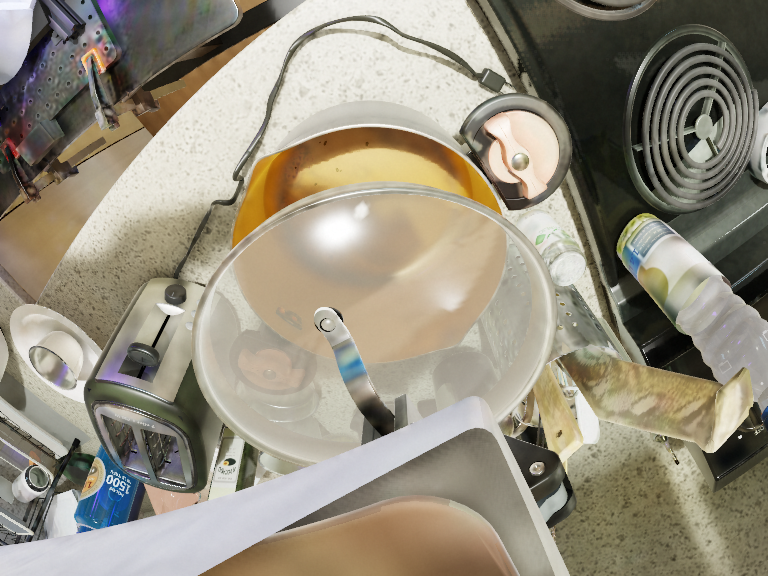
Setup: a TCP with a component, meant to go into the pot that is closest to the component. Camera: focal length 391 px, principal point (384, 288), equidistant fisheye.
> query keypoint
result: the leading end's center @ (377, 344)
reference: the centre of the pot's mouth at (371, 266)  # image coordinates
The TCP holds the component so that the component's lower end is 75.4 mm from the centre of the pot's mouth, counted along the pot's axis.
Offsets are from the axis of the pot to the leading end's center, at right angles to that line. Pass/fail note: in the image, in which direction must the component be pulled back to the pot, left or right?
Left
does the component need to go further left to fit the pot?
yes
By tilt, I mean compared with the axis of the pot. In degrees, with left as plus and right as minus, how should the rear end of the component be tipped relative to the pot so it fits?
+6°
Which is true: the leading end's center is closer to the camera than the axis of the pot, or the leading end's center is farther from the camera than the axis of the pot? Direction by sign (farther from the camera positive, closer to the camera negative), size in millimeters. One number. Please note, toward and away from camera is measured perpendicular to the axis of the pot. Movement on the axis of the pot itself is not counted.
12.3
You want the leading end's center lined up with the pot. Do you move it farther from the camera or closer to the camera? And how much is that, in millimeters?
closer, 12.3 mm
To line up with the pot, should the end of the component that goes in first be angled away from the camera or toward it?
toward
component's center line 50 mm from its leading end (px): (390, 402)
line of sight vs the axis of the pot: 33 deg
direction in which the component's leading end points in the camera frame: [-0.15, -0.54, 0.83]
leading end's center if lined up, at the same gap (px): (374, 330)
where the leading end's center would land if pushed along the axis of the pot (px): (373, 278)
